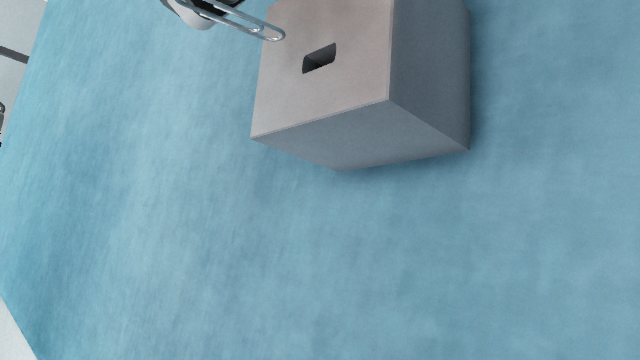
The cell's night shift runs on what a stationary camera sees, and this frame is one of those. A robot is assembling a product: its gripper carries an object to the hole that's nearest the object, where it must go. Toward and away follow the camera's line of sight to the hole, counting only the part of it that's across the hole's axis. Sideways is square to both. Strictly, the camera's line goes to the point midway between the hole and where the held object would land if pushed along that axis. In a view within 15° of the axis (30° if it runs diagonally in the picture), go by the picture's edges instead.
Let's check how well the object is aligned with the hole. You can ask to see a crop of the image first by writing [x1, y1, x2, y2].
[160, 0, 410, 250]
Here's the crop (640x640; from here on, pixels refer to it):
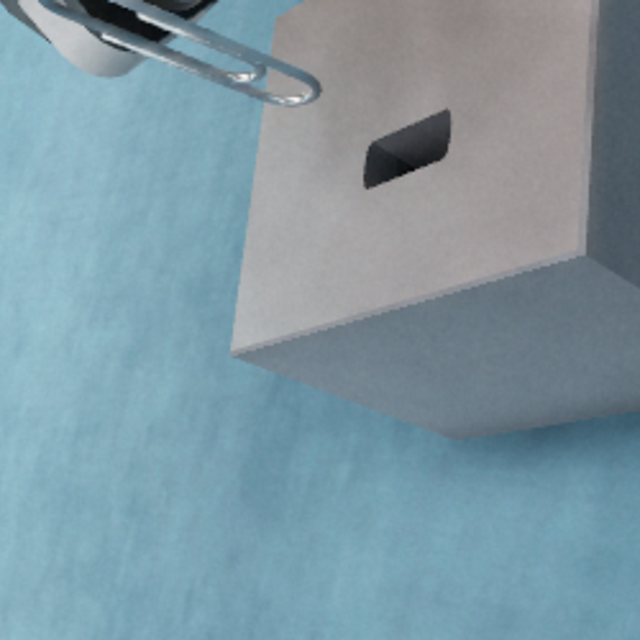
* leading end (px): x=313, y=99
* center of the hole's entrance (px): x=406, y=150
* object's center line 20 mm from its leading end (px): x=128, y=22
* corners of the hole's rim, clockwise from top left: x=366, y=143, x=453, y=105, x=448, y=157, x=361, y=192
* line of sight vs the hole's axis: 54°
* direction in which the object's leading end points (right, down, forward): [0.75, 0.13, 0.64]
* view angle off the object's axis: 59°
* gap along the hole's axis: 13 mm
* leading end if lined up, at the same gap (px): x=317, y=95
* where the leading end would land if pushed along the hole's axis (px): x=402, y=154
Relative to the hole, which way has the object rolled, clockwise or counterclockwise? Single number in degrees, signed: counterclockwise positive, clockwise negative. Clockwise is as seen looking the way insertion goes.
-6
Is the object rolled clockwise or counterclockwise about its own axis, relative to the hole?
clockwise
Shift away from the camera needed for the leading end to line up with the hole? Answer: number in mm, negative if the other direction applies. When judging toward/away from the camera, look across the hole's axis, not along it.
0
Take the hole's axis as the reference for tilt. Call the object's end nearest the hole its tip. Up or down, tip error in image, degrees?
Up 8°
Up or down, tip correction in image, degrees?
Down 8°
